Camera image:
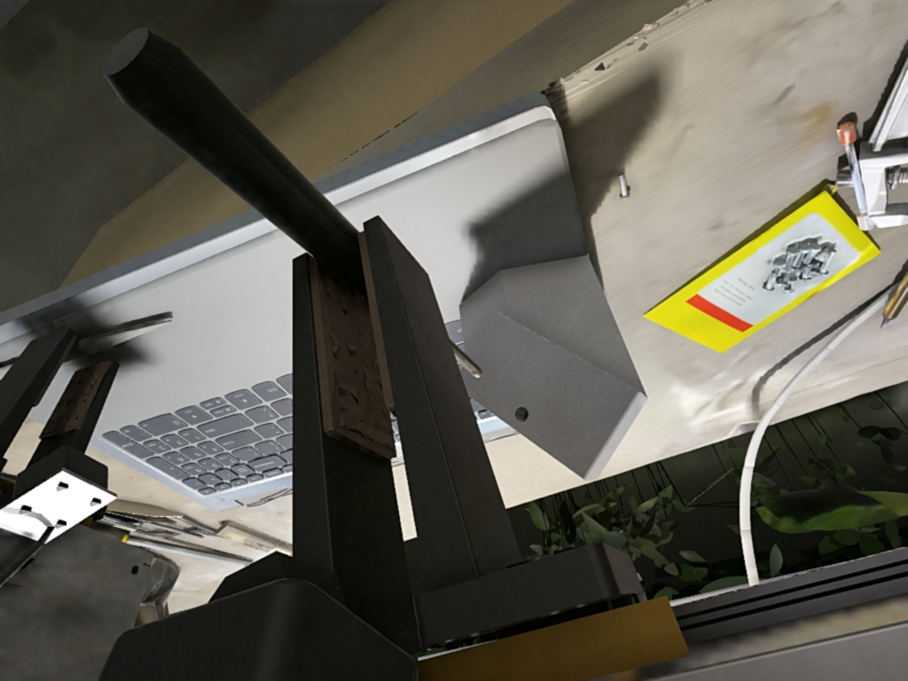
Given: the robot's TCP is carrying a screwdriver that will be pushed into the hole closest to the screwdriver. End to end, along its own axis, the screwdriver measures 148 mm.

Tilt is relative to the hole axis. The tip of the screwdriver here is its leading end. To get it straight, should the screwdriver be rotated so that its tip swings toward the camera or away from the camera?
Toward the camera
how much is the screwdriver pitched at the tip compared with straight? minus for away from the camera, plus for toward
-3°
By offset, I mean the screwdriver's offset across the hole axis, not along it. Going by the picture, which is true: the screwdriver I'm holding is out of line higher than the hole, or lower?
higher
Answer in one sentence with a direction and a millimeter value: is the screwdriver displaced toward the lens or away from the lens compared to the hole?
It is displaced 12 mm away from the lens.
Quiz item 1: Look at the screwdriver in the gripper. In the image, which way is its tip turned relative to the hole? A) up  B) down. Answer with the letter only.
B
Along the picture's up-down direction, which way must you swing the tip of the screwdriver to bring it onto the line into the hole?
Upward
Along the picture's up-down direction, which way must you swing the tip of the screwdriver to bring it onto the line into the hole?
Upward
